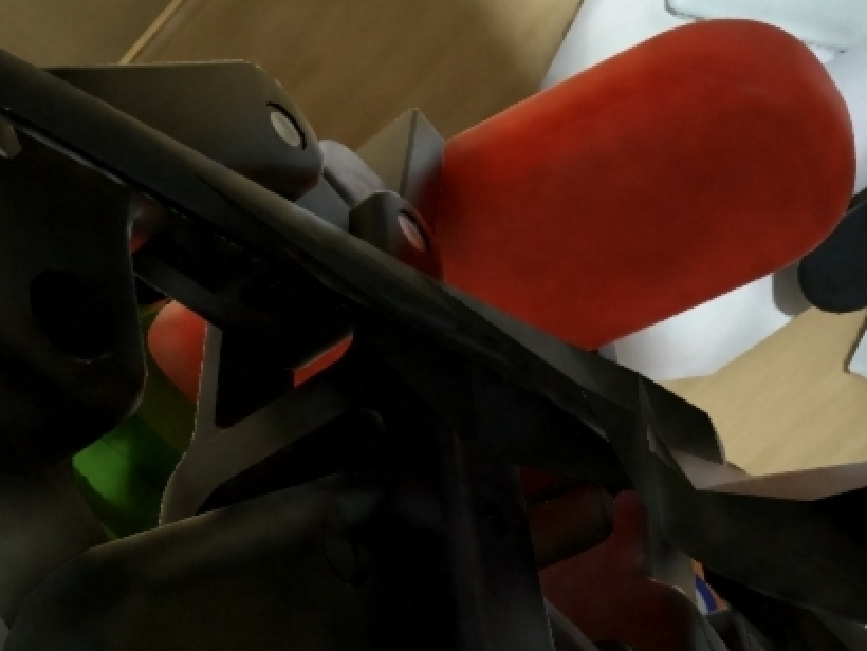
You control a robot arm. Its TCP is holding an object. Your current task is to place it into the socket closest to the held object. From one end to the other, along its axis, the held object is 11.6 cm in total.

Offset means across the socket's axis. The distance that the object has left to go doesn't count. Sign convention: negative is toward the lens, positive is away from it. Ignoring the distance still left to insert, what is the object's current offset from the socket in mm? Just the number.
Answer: 27.4
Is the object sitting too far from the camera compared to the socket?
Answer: Yes
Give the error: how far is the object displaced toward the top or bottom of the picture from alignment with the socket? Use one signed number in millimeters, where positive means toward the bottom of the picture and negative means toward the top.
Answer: -14.2 mm
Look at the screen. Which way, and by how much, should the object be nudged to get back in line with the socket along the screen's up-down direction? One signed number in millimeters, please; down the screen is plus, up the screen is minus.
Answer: +14.2 mm
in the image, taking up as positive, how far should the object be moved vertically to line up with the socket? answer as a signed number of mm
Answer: -14.2 mm
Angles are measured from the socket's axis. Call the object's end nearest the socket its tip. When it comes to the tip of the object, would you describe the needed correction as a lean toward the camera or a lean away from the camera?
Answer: Toward
